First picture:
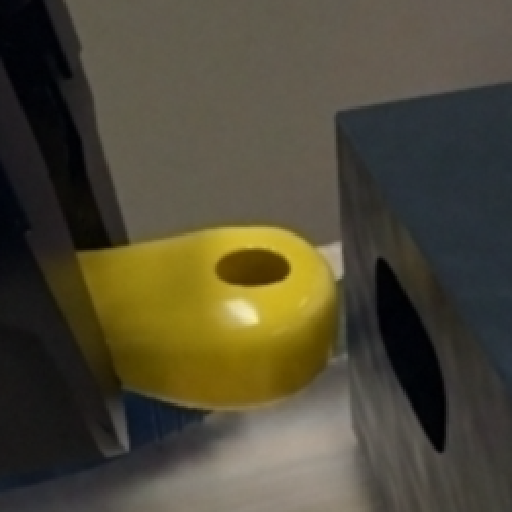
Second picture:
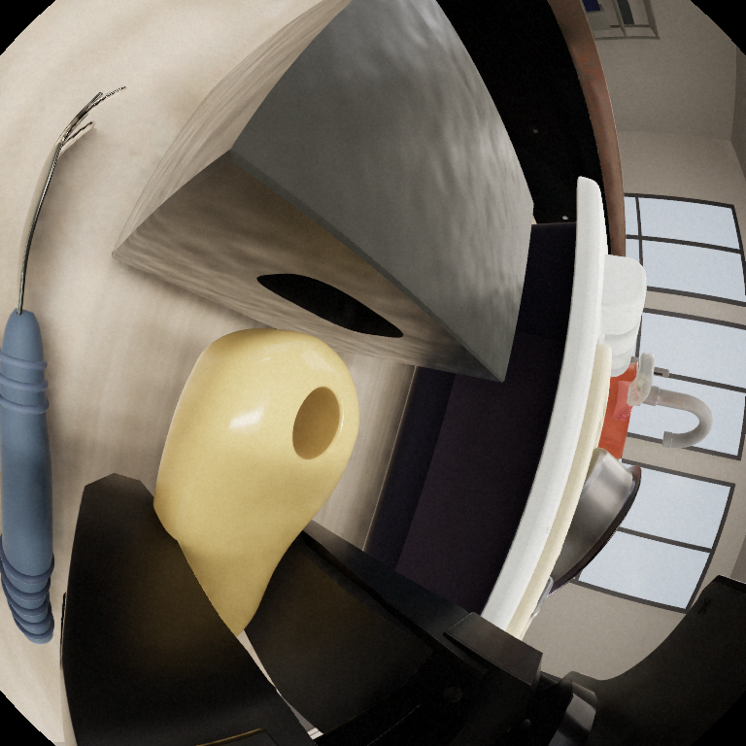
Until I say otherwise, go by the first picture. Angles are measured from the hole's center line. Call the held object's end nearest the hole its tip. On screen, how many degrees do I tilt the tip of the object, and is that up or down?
9°, up
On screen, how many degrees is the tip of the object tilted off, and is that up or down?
9°, down
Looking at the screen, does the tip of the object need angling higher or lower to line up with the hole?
Higher
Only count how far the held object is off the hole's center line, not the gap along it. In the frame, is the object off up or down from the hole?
up
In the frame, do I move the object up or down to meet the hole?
down
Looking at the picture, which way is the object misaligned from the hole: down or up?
Up
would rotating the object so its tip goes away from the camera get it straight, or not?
yes
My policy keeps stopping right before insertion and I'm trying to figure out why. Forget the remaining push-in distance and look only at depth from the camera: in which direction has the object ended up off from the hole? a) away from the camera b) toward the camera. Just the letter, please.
a
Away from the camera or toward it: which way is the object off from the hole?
away
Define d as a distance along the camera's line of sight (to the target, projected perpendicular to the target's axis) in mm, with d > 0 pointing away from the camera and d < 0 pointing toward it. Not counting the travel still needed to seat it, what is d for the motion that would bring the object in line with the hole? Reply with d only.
-3.1
